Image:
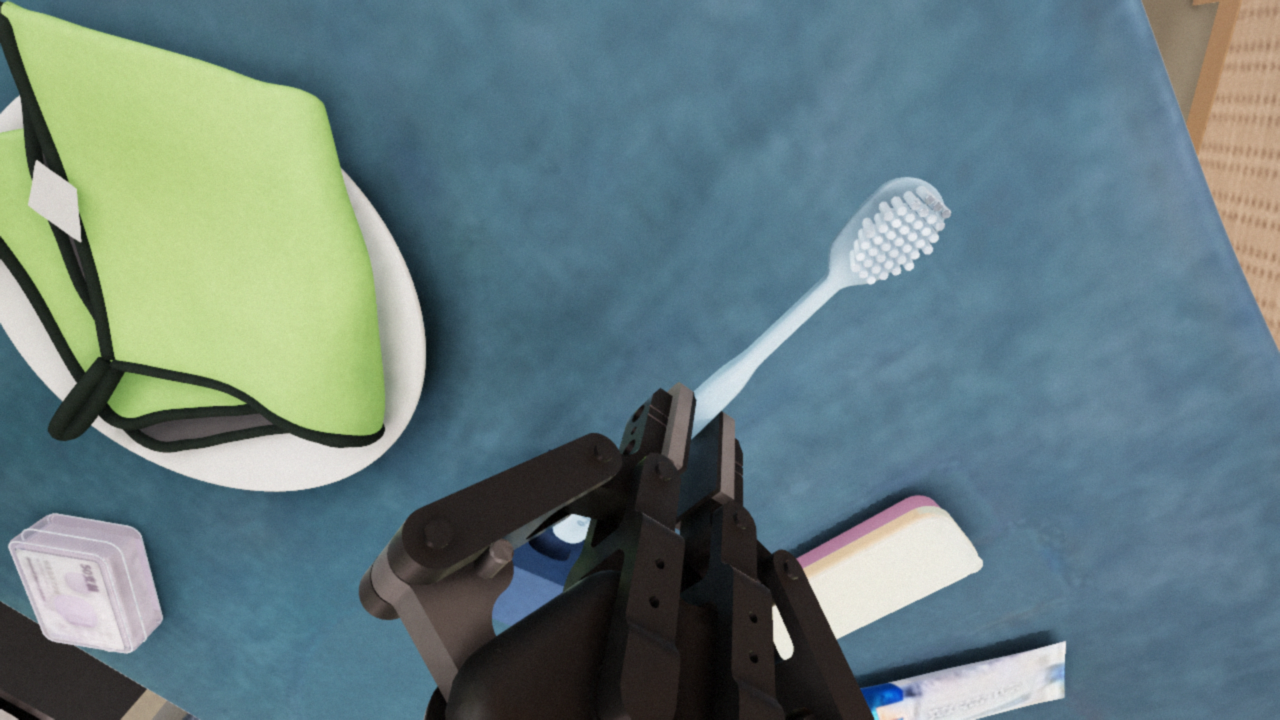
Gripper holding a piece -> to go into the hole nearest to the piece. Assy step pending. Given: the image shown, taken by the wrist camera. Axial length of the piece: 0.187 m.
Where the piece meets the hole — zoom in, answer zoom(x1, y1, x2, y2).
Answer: zoom(480, 470, 630, 620)
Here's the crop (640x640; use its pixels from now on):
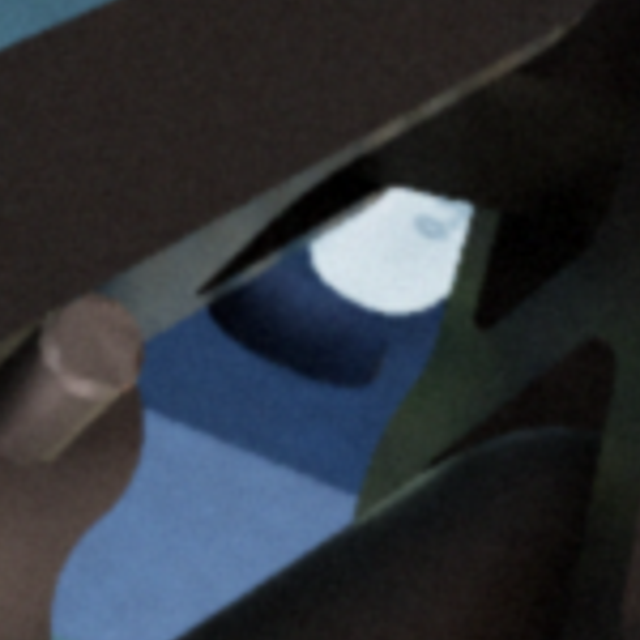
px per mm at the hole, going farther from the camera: 7.1
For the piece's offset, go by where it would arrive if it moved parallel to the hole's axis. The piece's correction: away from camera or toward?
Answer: Away from the camera.
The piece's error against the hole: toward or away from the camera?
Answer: Toward
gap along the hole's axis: 13.8 mm
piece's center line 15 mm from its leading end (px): (422, 215)
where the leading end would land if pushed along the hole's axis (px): (292, 377)
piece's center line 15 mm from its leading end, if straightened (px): (400, 178)
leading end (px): (342, 284)
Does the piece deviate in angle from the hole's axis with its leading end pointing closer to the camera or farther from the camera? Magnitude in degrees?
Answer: farther, 10°
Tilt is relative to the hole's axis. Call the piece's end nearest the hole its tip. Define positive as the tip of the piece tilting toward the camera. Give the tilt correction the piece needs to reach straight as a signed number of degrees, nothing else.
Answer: 10
